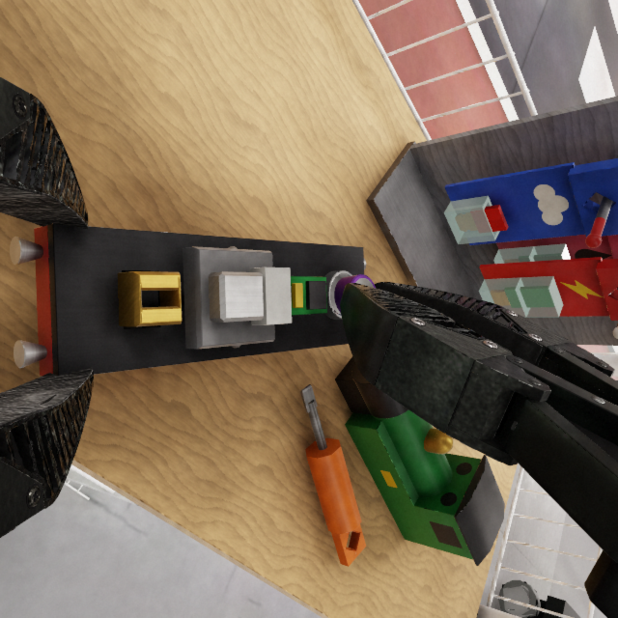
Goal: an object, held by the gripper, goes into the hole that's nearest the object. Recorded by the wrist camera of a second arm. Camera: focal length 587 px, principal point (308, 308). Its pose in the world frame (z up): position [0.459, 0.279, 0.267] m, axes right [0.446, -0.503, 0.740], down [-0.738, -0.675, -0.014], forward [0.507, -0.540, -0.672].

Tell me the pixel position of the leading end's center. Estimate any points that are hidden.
(347, 297)

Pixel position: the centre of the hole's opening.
(344, 294)

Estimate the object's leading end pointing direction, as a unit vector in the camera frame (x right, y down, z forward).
[-0.69, 0.09, 0.72]

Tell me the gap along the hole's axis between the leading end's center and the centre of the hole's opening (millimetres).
11.5 mm

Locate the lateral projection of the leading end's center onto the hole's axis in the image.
(364, 294)

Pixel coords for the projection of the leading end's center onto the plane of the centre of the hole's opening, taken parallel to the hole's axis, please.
(327, 298)

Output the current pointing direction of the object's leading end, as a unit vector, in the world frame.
[-0.01, -0.11, -0.99]

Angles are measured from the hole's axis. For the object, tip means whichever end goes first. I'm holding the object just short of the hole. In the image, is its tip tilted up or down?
Down

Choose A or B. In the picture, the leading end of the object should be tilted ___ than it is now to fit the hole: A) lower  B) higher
B

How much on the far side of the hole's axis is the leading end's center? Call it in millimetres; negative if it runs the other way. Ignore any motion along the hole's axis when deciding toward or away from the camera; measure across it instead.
-12.2

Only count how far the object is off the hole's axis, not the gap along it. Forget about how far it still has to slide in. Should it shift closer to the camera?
No

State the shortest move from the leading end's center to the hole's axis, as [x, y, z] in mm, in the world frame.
[9.4, -7.8, 0.0]

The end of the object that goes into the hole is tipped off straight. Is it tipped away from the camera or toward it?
away
